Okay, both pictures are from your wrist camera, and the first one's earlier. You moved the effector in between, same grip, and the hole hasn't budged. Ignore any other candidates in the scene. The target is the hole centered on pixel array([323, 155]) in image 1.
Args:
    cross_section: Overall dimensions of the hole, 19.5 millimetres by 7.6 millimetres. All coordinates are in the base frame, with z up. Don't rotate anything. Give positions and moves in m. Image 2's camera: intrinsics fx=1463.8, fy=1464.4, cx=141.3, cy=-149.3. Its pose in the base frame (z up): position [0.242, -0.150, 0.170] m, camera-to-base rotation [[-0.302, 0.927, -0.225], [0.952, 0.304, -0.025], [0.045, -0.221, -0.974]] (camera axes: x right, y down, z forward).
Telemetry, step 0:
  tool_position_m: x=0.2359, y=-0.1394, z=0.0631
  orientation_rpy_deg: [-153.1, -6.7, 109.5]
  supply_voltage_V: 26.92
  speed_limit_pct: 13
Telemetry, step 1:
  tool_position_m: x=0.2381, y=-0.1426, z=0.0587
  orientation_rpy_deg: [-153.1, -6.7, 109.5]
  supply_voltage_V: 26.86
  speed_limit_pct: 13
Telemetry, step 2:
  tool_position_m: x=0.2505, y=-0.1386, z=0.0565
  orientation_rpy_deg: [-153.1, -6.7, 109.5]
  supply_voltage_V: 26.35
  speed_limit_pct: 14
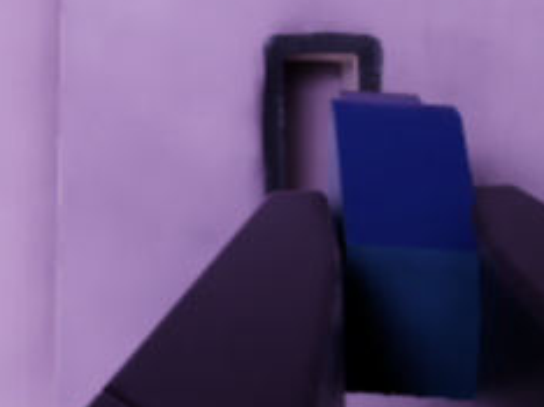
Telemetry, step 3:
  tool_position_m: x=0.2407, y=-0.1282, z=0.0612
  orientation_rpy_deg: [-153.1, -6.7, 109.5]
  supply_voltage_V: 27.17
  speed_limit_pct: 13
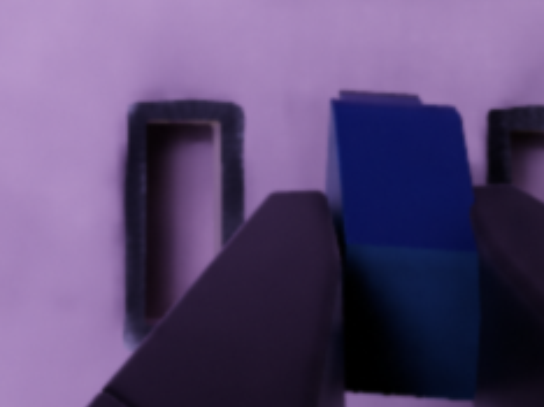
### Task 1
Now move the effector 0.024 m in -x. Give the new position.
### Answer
x=0.2167, y=-0.1282, z=0.0612
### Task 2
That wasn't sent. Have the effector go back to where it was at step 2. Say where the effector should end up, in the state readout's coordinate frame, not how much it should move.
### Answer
x=0.2505, y=-0.1386, z=0.0565
